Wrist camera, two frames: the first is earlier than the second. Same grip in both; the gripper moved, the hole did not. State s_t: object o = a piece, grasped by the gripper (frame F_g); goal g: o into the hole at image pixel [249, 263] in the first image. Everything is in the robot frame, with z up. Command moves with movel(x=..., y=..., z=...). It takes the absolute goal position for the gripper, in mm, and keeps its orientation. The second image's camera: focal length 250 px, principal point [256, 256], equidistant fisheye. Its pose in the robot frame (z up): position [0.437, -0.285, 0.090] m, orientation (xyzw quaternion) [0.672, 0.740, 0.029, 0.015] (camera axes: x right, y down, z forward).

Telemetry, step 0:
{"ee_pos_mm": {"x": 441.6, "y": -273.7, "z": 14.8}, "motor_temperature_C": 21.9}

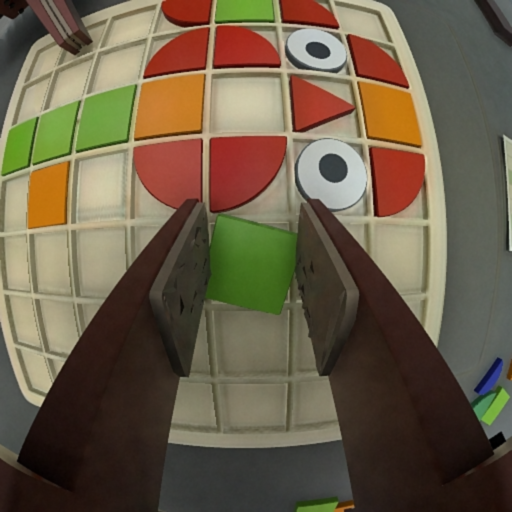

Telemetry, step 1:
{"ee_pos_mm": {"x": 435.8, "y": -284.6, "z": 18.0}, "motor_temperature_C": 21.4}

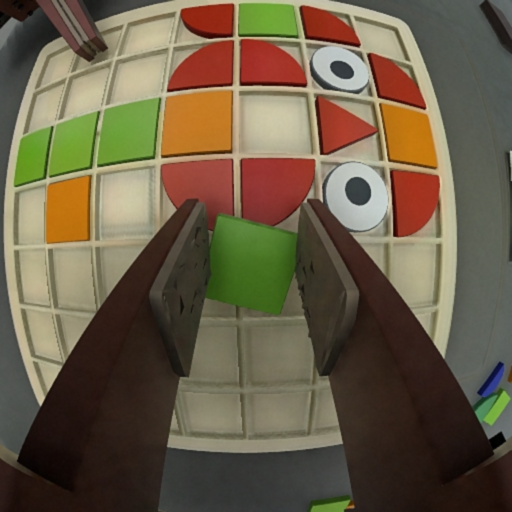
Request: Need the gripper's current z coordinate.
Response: 18.0
